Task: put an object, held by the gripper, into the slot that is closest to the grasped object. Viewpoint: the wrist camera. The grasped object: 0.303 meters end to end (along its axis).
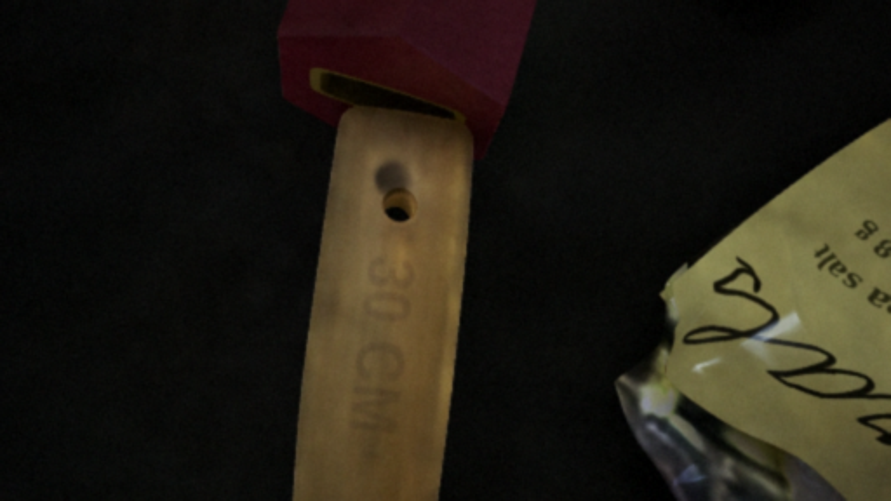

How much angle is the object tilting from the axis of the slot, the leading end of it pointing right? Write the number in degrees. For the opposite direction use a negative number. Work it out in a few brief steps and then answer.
Leading end at (407, 118)
50 mm back along its center line: (375, 379)
If it were straight, that would be at (326, 370)
The difference has a component of 48.9 px right
At about 5.83 px/mm, that's 48.9 / 5.83 = 8.4 mm
Its tail end leans asin(8.4 / 50) = 10° that way, so its leading end points left
Answer: -10
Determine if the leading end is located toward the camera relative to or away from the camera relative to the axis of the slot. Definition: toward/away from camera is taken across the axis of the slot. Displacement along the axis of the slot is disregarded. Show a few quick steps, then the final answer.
Leading end at (407, 118), slot at (387, 102)
Gap along the axis ≈ 1.3 mm
Pushed straight in, it lands at (409, 112)
Its miss has a component of 2.8 px away from the camera
Scale that way ≈ 2.37 px/mm
Offset = 2.8 / 2.37 = 1.2 mm
Answer: Away
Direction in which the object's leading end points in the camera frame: [0.10, -0.94, 0.32]
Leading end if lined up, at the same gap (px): (385, 108)
